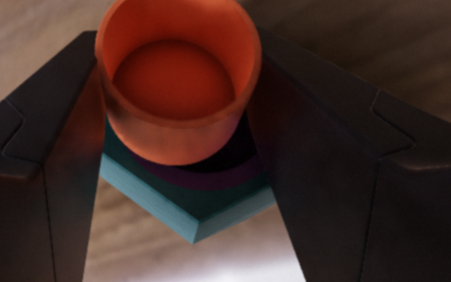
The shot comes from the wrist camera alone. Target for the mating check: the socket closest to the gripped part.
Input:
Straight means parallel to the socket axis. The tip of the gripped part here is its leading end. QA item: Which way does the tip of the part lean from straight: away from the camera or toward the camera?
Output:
The tip leans 1.8° away from the camera.
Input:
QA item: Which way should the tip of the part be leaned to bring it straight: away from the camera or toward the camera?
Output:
The tip should be leaned 1.8° toward the camera.
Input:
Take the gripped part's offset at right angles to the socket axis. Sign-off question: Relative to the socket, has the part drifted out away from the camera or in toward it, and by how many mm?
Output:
In toward the camera, 2 mm
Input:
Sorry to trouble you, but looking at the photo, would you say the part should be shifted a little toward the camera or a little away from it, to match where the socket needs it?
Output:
away
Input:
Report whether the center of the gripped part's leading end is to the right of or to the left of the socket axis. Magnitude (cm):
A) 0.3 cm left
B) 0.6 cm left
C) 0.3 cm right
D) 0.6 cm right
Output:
B
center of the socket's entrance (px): (199, 96)
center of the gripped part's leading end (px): (171, 97)
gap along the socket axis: 0.2 cm
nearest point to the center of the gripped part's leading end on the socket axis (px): (199, 93)
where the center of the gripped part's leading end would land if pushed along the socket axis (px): (171, 100)
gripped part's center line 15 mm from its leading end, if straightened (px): (173, 66)
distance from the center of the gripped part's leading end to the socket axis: 0.6 cm
